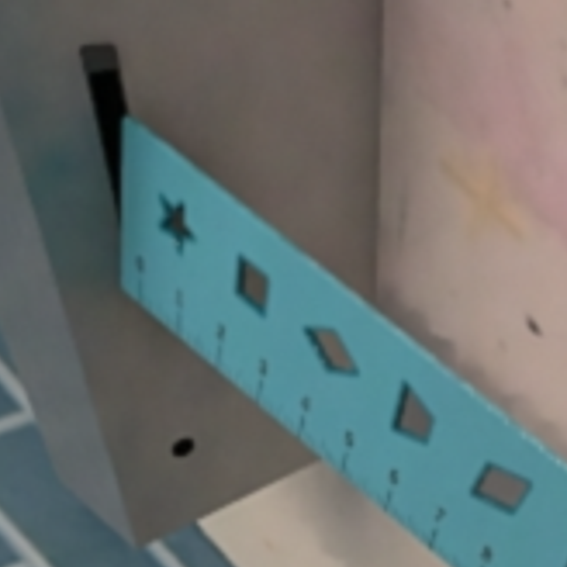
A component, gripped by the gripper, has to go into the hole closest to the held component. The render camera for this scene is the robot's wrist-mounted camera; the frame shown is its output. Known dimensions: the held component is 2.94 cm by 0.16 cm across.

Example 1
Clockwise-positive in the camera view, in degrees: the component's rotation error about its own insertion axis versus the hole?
12°
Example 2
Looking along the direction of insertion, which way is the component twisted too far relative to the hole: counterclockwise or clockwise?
clockwise
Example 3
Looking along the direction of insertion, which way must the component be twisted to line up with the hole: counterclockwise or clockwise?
counterclockwise
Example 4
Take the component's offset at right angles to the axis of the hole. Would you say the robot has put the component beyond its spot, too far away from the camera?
Yes
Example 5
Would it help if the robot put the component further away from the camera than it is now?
No
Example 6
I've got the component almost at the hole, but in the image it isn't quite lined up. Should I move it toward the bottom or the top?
top
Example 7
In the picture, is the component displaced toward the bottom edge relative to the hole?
Yes
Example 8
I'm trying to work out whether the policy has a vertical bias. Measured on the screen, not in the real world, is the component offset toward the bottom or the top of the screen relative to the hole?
Bottom
